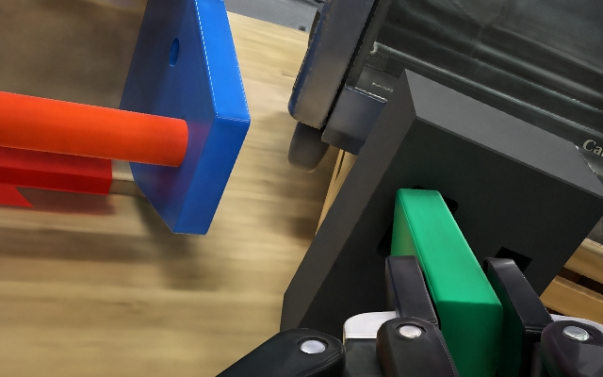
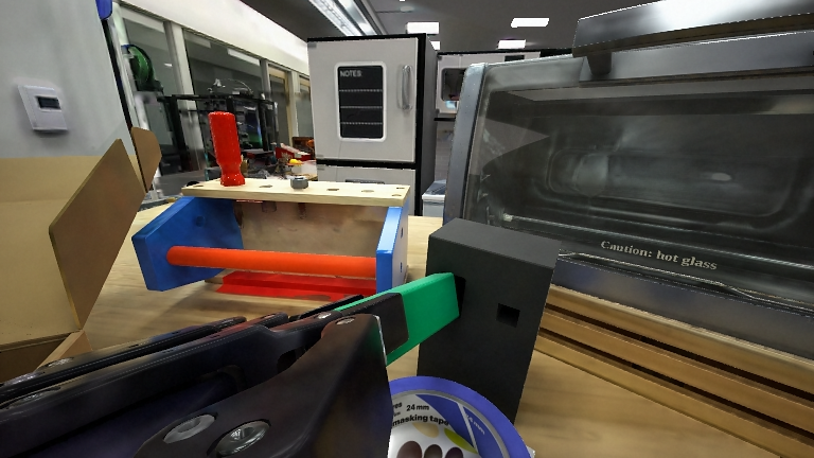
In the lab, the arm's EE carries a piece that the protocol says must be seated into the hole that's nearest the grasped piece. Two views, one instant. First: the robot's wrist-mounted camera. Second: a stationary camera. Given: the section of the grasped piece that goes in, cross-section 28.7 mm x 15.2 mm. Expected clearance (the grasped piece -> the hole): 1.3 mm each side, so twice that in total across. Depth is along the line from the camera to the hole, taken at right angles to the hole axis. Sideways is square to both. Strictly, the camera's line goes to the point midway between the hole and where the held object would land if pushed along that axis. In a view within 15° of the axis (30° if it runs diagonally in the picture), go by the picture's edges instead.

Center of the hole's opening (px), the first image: (415, 228)
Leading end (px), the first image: (414, 228)
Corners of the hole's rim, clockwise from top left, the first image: (414, 183), (460, 203), (417, 270), (373, 253)
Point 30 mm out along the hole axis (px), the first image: (425, 280)
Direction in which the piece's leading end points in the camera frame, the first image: [0.05, -0.27, 0.96]
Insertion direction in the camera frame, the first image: [0.05, -0.49, 0.87]
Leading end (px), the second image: (446, 294)
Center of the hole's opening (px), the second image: (450, 295)
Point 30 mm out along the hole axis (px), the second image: (430, 319)
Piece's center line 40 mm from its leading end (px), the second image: (412, 311)
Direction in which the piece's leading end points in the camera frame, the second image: [0.56, -0.05, 0.83]
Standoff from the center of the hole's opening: 4 mm
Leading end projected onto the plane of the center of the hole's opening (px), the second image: (448, 292)
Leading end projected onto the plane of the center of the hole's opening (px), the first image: (413, 223)

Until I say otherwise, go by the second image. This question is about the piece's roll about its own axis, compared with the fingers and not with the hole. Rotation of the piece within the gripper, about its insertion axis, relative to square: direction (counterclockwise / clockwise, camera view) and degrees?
clockwise, 2°

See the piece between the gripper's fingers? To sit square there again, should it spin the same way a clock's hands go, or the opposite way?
It should spin the opposite way to a clock's hands, by 2°.

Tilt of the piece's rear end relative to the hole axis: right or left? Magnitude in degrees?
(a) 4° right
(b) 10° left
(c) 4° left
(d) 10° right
b

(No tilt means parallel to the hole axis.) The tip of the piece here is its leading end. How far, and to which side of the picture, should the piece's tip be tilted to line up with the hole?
10° to the left

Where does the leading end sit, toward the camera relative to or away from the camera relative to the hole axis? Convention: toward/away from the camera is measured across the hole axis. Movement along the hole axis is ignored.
Toward

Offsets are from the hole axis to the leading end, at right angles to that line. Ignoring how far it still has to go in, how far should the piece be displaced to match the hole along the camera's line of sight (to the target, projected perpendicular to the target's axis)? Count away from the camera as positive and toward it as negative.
+1 mm

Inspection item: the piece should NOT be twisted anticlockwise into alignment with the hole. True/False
True

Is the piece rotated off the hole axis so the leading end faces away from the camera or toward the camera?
Away

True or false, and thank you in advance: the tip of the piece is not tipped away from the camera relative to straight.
False

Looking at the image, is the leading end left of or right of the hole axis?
Left

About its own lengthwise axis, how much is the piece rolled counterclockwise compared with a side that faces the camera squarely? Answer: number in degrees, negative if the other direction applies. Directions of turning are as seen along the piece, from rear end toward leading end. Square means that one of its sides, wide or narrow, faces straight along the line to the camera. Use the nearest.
-23

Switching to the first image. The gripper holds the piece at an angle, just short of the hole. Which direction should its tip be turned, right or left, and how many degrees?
Right, 3 degrees

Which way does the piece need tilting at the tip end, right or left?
Right
